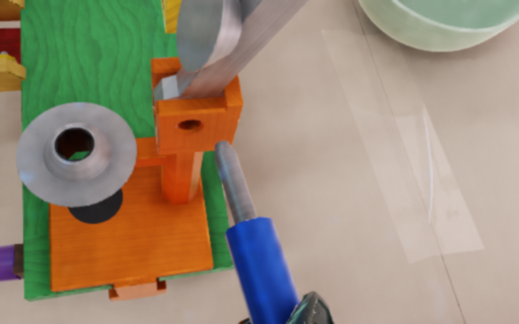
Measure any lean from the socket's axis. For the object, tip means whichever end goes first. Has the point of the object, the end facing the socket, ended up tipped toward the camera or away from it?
Away from it
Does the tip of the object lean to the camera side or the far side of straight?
It leans to the far side, by 2°.
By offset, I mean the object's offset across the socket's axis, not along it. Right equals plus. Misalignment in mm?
7.8 mm
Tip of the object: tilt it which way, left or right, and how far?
7° to the right
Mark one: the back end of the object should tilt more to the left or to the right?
left
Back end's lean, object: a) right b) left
a
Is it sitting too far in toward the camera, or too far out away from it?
Too far in toward the camera
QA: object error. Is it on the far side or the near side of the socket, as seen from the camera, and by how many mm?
Near side, 2.7 mm
